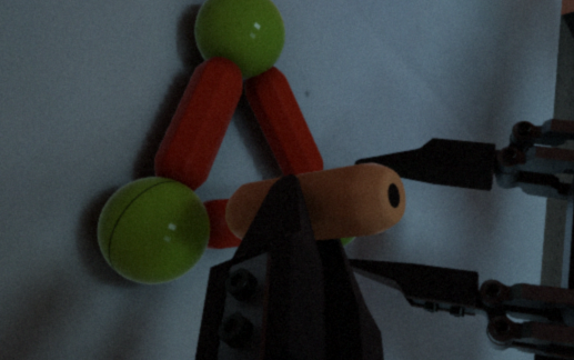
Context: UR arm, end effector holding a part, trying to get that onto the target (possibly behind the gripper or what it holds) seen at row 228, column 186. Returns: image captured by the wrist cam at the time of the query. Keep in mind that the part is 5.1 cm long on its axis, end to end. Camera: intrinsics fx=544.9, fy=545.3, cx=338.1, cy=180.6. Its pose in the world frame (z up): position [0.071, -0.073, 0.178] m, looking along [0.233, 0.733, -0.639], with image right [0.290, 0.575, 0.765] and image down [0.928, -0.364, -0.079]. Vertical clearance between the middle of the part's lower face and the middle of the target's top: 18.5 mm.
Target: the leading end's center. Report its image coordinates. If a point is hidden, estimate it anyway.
(239, 215)
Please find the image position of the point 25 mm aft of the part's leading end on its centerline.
(309, 206)
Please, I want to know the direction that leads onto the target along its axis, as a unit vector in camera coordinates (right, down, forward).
[-0.76, 0.08, 0.64]
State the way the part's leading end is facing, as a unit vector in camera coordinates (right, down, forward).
[-0.84, 0.13, 0.54]
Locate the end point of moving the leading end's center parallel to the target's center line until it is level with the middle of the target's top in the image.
(201, 217)
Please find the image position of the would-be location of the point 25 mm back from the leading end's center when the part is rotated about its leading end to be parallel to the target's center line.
(301, 211)
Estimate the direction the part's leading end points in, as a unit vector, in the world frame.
[0.00, -0.13, -0.99]
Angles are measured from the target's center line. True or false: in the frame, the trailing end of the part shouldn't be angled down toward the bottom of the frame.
False
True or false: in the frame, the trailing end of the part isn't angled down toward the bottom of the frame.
True
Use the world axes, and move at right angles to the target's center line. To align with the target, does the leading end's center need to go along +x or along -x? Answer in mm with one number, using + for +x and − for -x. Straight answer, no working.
0.9
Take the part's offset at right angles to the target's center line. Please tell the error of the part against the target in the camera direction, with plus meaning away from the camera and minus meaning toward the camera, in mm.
+5.6 mm
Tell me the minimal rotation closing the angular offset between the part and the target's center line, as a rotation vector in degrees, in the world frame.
[8, 0, 0]
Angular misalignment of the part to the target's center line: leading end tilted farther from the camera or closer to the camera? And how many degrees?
7 degrees closer
